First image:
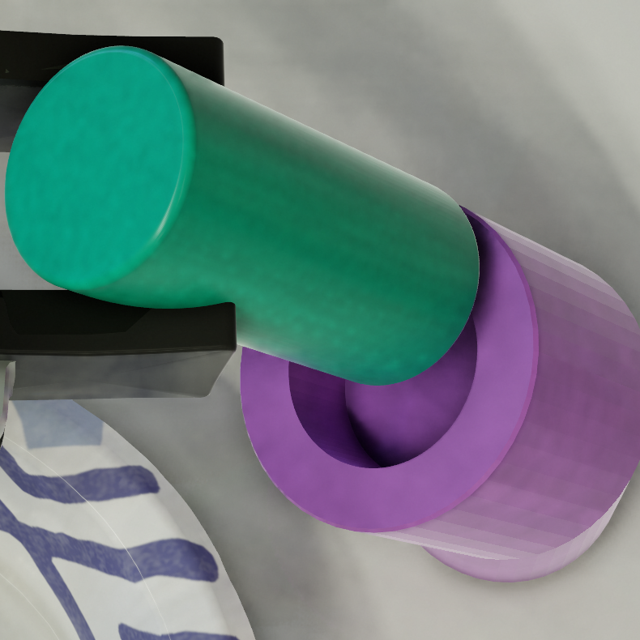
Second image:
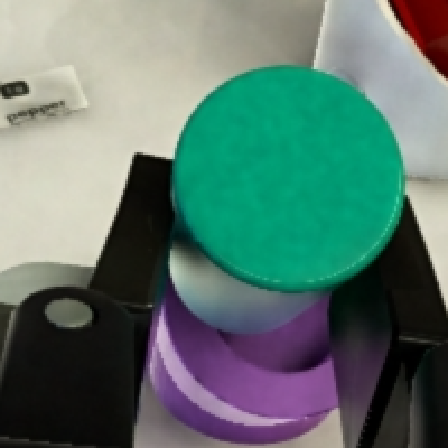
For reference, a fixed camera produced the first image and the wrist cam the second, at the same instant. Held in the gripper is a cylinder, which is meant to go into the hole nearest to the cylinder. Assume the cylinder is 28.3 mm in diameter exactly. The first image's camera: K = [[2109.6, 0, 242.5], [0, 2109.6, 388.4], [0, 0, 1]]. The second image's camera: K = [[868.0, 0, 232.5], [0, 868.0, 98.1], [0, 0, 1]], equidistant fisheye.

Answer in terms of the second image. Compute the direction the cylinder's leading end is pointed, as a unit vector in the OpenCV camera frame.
[-0.08, 0.35, 0.94]

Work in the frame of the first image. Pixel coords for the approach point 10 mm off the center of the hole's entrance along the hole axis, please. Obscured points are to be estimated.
(341, 346)

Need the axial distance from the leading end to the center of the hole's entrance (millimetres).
3.6 mm

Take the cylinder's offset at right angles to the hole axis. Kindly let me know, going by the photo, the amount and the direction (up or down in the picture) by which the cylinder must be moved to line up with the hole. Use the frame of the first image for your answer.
Down, 10.2 mm

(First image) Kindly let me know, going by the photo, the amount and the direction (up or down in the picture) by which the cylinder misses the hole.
Up, 10.2 mm

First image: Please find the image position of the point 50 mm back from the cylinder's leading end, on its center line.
(152, 189)

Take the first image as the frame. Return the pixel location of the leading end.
(392, 283)

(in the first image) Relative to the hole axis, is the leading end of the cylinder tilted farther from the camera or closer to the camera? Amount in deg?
Closer, 3.8°

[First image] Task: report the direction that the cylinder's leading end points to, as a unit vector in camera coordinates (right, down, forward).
[0.61, 0.18, 0.77]

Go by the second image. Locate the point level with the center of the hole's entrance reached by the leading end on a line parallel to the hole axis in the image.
(243, 263)

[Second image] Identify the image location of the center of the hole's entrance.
(286, 295)

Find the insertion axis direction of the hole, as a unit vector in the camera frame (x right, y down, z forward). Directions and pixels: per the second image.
[-0.11, 0.39, 0.91]

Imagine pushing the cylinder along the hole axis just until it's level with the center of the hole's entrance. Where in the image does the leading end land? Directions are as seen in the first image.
(405, 288)

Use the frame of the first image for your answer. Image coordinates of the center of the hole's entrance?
(380, 360)

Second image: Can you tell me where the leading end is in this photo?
(245, 259)
